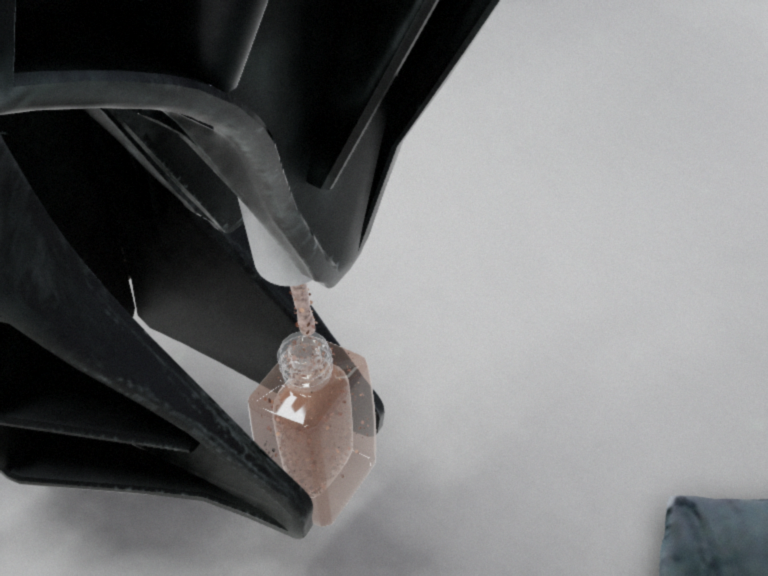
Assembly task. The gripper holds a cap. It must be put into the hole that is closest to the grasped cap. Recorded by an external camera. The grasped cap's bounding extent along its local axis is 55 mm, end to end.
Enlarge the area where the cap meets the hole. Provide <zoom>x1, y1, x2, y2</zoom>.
<zoom>190, 180, 440, 430</zoom>
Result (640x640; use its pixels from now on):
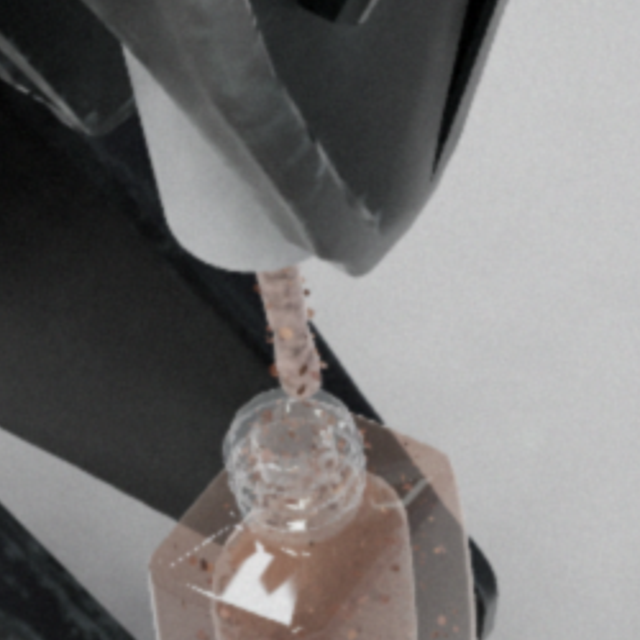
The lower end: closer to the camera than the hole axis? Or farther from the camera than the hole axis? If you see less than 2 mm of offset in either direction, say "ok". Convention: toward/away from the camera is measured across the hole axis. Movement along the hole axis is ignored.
Closer
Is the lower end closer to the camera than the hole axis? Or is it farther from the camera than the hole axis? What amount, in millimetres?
Closer, 5 mm
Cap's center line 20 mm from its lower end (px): (274, 233)
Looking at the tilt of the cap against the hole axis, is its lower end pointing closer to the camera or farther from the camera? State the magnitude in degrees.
Farther, 8°
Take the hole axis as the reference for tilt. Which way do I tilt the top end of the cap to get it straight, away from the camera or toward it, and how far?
Away from the camera, 8 degrees
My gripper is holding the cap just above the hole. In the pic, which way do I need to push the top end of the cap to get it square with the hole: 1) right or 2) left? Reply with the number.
1
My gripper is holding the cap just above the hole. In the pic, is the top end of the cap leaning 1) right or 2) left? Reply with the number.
2
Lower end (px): (305, 383)
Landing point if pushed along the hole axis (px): (317, 470)
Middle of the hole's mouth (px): (290, 427)
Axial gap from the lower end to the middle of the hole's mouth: 11 mm
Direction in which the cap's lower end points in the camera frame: [0.06, 0.60, 0.80]
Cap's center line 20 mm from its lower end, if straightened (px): (281, 205)
